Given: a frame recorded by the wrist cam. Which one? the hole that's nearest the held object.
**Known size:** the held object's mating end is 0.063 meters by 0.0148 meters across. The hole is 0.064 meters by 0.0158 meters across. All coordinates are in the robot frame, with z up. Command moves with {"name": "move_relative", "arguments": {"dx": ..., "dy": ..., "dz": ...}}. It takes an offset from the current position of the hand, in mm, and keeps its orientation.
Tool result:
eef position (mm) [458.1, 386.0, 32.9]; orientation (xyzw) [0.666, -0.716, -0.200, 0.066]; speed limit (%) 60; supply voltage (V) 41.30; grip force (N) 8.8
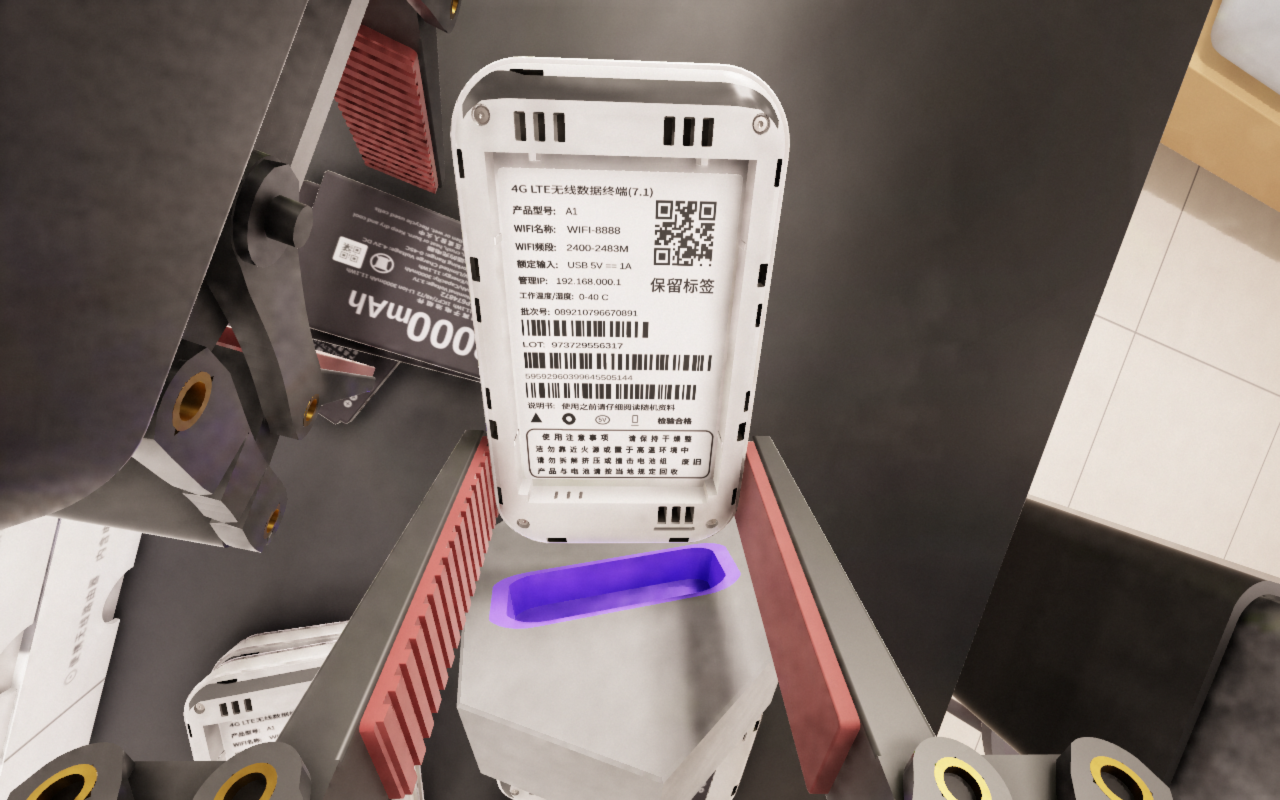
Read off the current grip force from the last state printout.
8.8 N
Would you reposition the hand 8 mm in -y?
{"name": "move_relative", "arguments": {"dx": 0.0, "dy": -8.0, "dz": 0.0}}
